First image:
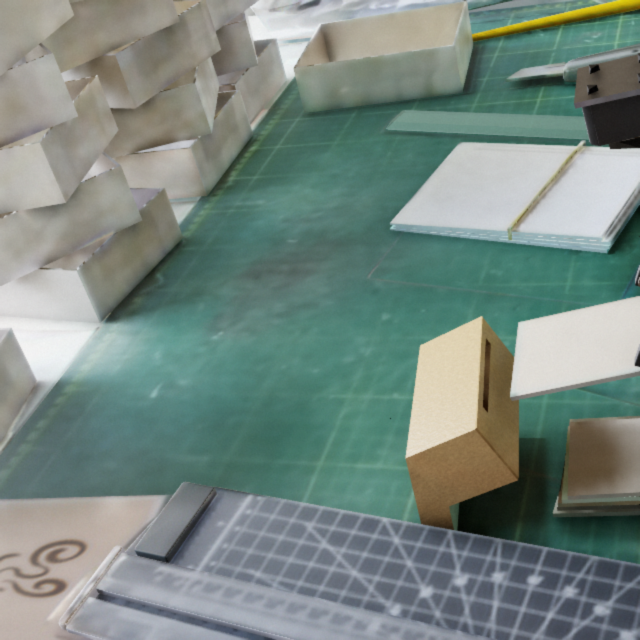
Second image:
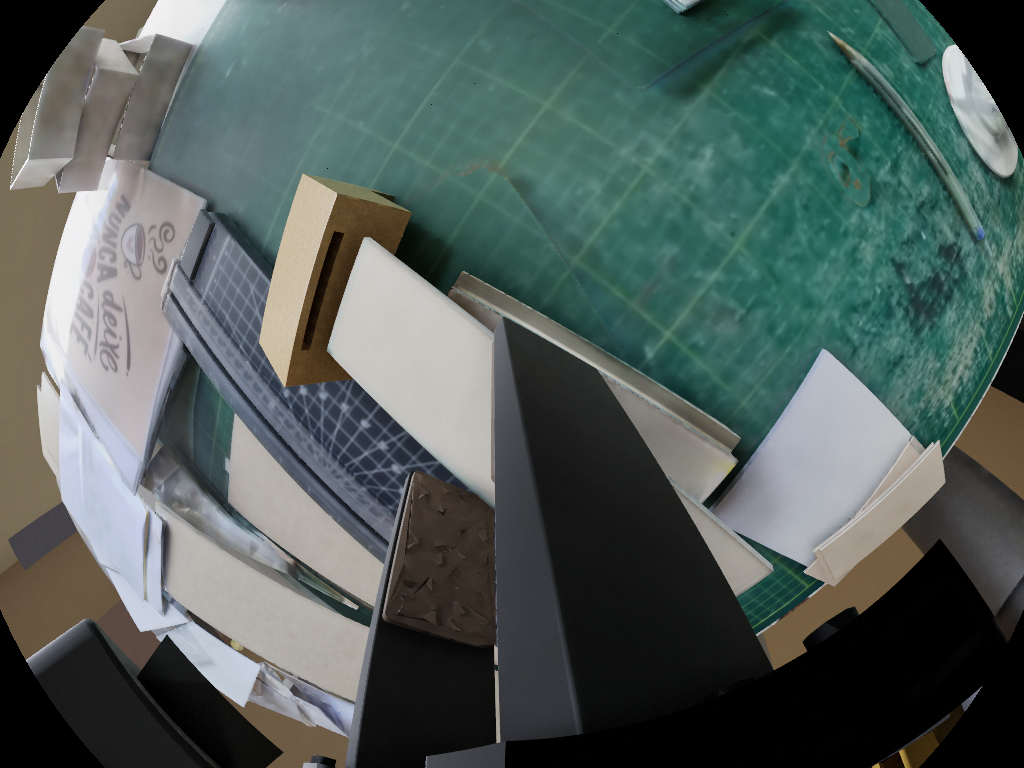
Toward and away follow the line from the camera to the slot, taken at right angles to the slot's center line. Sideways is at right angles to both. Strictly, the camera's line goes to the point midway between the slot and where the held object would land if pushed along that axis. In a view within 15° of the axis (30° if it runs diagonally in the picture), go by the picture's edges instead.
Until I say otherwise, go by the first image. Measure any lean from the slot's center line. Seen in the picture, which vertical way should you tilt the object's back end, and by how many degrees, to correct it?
Up, 11.7°
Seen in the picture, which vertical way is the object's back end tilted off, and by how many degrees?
Down, 11.7°
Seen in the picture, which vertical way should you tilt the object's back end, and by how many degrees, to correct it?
Up, 11.7°
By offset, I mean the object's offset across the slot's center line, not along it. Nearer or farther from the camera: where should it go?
nearer
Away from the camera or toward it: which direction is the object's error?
Away from the camera.
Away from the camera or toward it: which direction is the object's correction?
Toward the camera.
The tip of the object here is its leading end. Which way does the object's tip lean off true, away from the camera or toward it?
Toward
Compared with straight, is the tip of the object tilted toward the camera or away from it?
The tip is tilted 2.1° toward the camera.
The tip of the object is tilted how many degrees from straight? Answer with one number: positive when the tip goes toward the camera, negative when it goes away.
+2.1°
